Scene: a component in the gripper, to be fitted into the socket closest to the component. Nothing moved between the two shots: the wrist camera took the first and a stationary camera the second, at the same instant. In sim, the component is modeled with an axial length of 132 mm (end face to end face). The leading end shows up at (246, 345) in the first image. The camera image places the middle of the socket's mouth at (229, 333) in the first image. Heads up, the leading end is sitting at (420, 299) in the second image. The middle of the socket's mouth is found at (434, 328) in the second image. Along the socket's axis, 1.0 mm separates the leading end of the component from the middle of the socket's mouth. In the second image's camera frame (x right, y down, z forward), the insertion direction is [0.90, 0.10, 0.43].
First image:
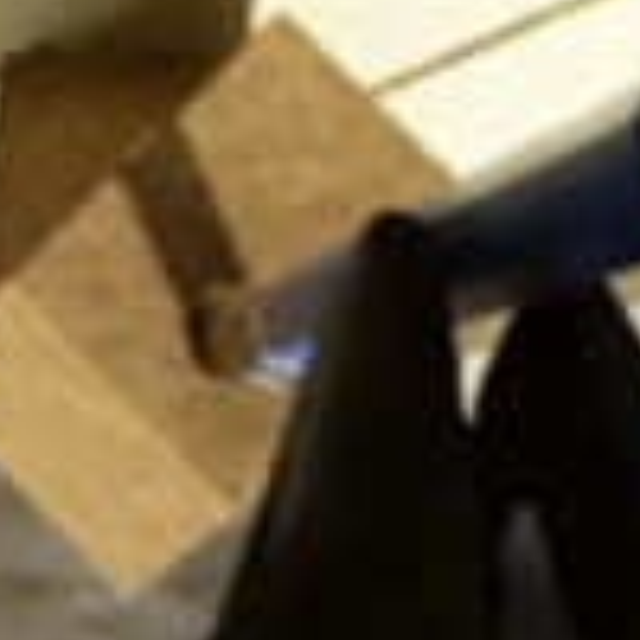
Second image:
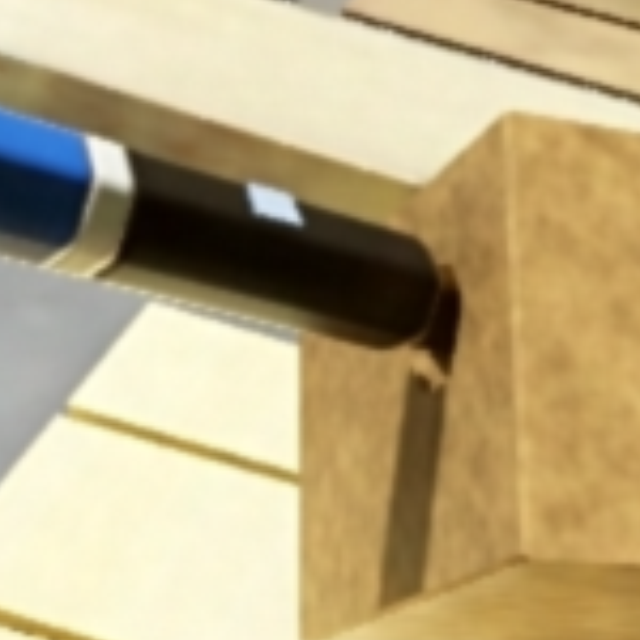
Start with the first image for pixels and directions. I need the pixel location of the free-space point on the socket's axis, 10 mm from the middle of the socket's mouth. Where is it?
(262, 300)
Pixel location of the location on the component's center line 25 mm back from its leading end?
(301, 322)
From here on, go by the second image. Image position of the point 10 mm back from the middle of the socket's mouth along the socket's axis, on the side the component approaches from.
(291, 312)
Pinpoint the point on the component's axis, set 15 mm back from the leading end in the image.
(223, 245)
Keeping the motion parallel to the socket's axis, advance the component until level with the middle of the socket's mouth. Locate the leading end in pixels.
(434, 301)
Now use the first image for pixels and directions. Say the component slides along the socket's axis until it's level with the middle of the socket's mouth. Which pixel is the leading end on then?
(242, 349)
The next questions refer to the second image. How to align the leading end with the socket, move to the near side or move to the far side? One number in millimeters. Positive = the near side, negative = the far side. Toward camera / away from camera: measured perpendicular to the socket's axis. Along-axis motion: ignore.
0.4
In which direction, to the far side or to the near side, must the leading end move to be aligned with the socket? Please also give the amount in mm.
0.4 mm to the near side
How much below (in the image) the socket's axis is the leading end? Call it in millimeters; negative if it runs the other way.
-1.8
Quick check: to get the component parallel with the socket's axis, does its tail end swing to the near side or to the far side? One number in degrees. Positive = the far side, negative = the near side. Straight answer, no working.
11
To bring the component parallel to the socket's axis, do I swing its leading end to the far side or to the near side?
Near side
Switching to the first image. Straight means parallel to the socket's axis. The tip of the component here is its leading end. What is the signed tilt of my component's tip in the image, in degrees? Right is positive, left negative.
6°
